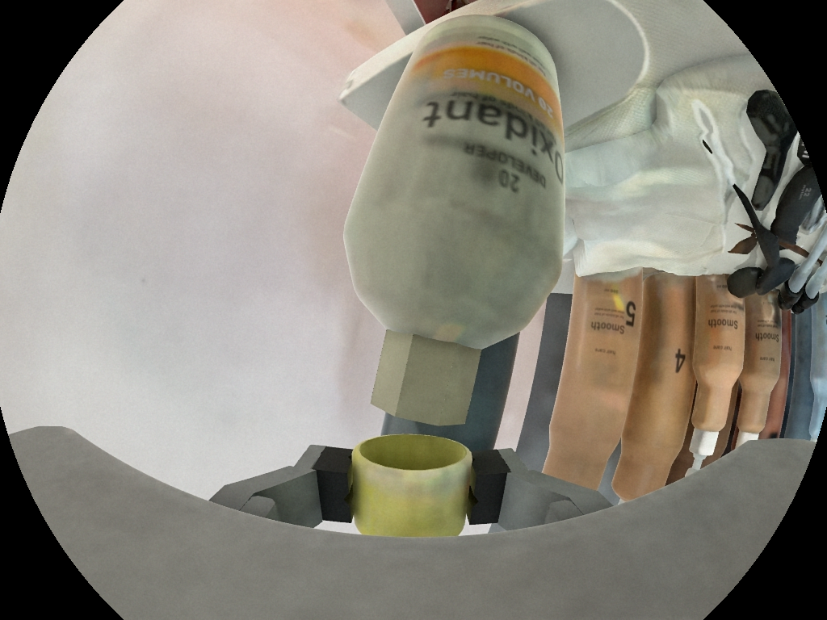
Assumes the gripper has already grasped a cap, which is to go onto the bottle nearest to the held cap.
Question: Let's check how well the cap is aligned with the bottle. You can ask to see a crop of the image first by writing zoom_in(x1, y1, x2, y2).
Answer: zoom_in(310, 340, 500, 530)
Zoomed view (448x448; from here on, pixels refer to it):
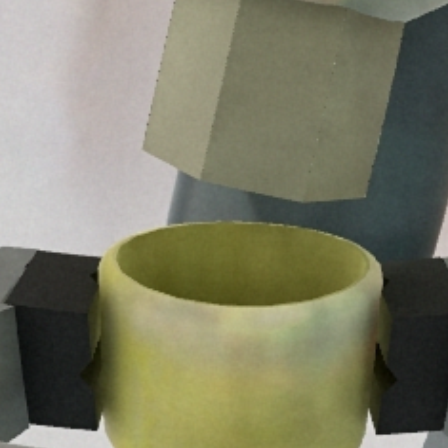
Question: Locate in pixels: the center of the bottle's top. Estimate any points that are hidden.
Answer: x=255, y=166
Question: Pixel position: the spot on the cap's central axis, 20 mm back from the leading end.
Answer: x=236, y=395
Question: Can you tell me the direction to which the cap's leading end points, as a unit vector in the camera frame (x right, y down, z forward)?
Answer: [0.03, -0.99, 0.13]
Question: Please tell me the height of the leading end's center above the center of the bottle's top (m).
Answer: 0.0109 m
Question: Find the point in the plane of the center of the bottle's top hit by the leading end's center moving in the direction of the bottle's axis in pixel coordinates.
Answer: x=260, y=174
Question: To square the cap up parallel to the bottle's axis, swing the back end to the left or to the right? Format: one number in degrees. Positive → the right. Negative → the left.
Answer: -10
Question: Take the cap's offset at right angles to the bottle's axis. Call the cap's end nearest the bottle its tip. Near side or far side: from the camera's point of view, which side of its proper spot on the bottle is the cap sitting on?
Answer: Near side
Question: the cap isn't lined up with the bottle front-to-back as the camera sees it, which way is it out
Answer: forward, toward the camera
